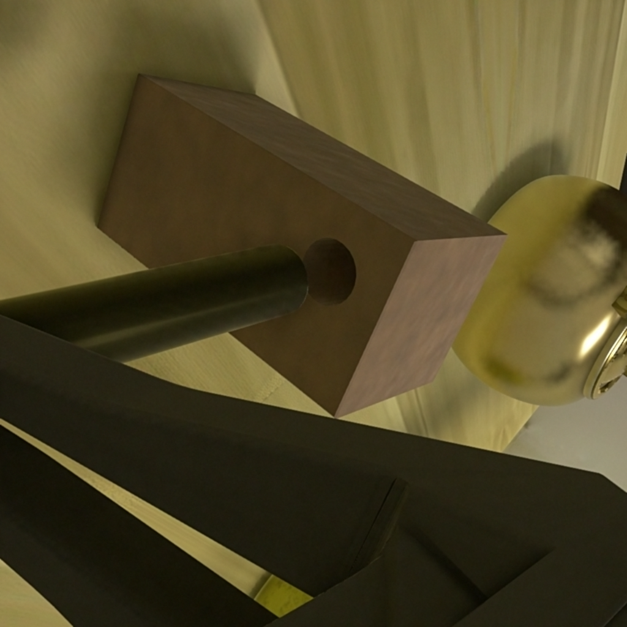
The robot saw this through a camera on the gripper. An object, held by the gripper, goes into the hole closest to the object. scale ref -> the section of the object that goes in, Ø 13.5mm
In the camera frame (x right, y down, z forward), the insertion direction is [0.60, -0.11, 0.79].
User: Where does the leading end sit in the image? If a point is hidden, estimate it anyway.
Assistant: [281, 278]

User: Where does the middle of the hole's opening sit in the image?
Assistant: [328, 272]

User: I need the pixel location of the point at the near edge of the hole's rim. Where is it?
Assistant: [356, 268]

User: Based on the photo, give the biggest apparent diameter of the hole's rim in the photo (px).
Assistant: 69

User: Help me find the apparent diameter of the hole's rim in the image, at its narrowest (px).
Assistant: 55

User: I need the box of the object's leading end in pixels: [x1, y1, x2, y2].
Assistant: [253, 243, 310, 313]

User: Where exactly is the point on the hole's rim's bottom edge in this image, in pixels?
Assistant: [332, 306]

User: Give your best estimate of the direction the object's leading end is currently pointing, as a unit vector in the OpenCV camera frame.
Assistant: [0.58, -0.21, 0.79]

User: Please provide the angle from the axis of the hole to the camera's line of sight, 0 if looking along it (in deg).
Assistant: 36.3

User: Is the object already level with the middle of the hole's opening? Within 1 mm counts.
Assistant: no

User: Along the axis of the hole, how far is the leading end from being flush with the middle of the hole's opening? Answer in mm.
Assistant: 17.3 mm

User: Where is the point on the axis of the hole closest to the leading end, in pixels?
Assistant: [274, 278]

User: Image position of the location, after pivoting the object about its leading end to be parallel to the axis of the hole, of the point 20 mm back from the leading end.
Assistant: [205, 287]

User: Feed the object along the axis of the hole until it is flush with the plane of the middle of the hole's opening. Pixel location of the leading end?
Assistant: [334, 272]

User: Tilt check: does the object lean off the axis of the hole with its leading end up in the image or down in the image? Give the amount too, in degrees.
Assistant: 5.7 deg up

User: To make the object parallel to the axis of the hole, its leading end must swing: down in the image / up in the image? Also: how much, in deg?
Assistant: 5.7 deg down

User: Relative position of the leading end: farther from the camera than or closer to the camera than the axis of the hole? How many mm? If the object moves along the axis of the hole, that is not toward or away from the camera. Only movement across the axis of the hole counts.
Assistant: 1.6 mm closer

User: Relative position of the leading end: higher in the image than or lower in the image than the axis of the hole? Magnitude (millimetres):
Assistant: 0.3 mm lower

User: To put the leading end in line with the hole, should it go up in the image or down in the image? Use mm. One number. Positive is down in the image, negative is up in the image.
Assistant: -0.3

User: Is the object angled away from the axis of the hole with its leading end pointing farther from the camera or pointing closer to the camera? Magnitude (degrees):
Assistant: 0.8 deg farther
